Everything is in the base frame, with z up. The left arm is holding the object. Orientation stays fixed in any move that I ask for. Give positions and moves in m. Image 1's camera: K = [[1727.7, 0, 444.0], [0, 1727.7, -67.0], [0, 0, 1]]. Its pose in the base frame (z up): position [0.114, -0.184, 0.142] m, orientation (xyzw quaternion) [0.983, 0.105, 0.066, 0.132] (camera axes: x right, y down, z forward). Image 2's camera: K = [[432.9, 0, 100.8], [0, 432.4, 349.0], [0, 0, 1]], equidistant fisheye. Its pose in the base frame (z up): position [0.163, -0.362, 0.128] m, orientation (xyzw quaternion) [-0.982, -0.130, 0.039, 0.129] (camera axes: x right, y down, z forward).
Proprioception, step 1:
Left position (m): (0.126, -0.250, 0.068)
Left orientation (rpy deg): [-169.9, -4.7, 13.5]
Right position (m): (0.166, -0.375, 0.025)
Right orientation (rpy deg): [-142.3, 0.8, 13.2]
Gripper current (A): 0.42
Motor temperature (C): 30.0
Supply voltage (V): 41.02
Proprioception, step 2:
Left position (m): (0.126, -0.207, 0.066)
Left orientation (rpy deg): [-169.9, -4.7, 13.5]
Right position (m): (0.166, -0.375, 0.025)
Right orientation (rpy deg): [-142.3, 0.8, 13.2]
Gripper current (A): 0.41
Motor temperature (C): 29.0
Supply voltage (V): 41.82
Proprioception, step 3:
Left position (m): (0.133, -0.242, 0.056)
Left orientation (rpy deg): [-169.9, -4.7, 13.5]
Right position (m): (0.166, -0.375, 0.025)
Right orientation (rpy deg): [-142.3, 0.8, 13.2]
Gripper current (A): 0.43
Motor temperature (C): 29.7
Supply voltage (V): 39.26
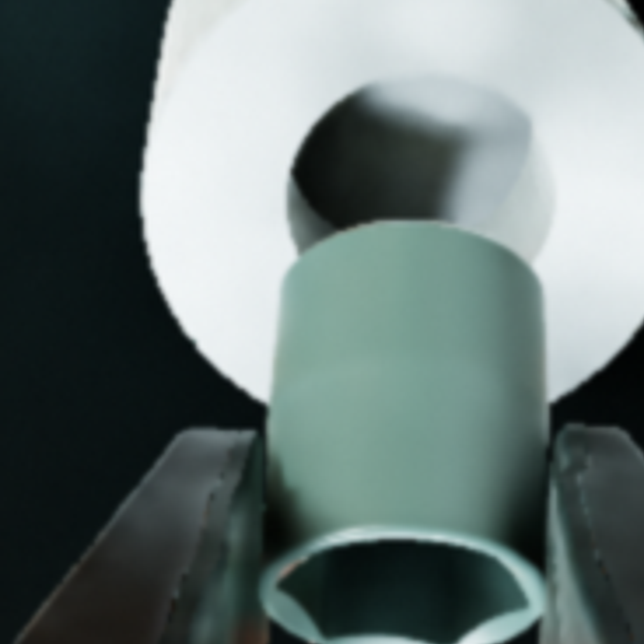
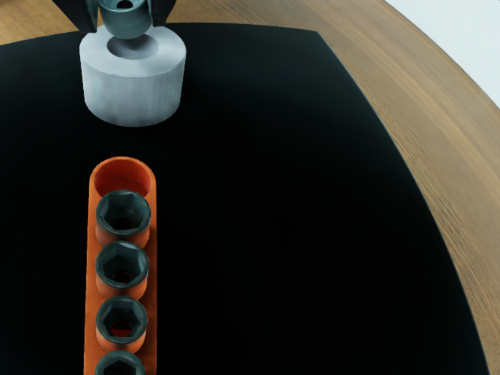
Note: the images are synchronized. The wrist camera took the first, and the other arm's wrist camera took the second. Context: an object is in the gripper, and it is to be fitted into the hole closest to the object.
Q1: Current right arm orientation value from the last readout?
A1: [-142.3, 0.8, 13.2]

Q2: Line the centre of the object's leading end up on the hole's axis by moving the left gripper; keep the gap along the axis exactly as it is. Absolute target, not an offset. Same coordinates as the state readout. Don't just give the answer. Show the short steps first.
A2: Now at (0.133, -0.242, 0.056)
Move by (0.001, 0.001, 0.000)
x: 0.133 + 0.001 = 0.134
y: -0.242 + 0.001 = -0.241
z: 0.056 + 0.000 = 0.056
Final answer: (0.134, -0.241, 0.056)
